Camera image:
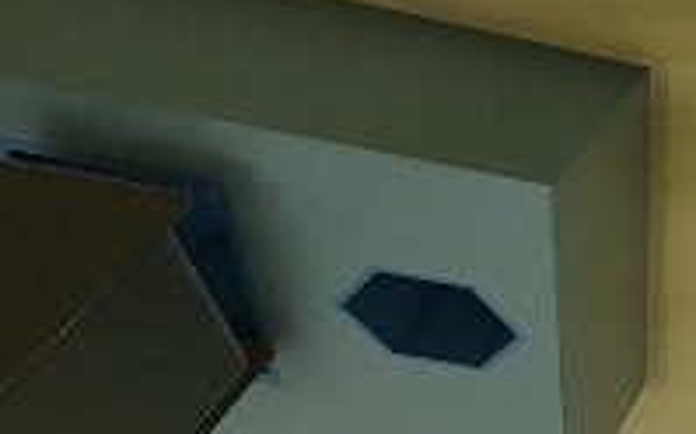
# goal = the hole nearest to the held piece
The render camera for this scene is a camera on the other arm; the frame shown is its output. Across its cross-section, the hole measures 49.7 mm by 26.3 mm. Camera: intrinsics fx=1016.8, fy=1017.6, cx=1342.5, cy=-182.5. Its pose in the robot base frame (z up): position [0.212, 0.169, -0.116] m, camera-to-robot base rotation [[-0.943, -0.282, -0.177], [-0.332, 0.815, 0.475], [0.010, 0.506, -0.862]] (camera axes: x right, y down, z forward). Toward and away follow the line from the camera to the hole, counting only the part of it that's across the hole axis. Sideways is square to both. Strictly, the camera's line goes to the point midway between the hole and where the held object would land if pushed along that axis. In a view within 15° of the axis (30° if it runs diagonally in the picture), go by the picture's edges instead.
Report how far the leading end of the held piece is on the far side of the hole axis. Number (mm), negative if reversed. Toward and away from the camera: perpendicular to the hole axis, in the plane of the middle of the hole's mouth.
-9.8
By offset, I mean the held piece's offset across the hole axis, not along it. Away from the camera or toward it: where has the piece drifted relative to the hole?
Toward it
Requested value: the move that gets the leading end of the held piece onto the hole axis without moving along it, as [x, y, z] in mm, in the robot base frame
[4.2, 9.0, 0.0]
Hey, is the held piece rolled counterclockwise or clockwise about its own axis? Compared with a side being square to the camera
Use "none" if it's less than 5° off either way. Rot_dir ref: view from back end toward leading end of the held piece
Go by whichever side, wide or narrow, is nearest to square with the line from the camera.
Counterclockwise
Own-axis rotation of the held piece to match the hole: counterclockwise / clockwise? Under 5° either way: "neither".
neither
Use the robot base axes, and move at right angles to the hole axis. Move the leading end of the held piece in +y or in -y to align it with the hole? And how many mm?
9.0 mm +y
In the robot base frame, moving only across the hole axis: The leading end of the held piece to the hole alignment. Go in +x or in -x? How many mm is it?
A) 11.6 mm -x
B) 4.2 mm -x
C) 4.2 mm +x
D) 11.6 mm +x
C
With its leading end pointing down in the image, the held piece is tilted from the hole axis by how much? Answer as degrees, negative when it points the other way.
-4
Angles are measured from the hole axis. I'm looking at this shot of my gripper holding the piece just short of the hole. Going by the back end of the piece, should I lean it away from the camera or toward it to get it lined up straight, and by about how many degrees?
Toward the camera, 5°
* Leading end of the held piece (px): (152, 255)
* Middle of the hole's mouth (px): (149, 271)
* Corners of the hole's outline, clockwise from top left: (3, 147), (214, 187), (271, 375), (91, 346)
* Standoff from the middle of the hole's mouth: 2.4 mm
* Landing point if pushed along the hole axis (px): (167, 241)
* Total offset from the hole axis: 9.9 mm
